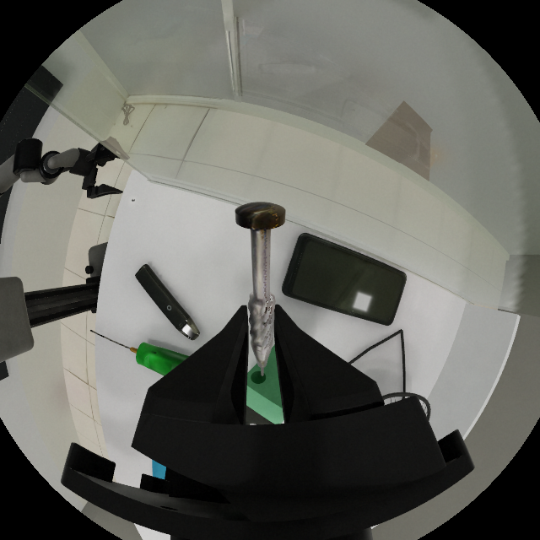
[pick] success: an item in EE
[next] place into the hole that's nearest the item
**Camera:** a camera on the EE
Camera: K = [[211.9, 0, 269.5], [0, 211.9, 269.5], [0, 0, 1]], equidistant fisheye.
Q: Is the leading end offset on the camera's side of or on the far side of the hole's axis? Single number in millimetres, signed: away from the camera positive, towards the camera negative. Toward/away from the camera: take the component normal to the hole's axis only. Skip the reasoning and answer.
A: -4.7
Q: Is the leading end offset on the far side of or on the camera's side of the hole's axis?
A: camera's side
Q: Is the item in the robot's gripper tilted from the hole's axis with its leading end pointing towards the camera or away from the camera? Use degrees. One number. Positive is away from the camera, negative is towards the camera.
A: 3.8
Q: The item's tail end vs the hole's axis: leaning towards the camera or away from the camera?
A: towards
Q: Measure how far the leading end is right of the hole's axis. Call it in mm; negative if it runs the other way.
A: 3.4
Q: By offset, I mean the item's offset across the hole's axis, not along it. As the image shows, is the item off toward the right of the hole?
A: Yes
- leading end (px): (262, 374)
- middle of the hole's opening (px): (258, 377)
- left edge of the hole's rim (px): (250, 377)
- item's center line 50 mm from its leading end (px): (261, 337)
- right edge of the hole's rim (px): (266, 376)
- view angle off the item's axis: 26.3°
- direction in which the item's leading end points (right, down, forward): [-0.02, 0.82, 0.58]
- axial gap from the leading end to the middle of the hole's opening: 12.1 mm
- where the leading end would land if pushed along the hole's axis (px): (262, 381)
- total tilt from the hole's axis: 3.8°
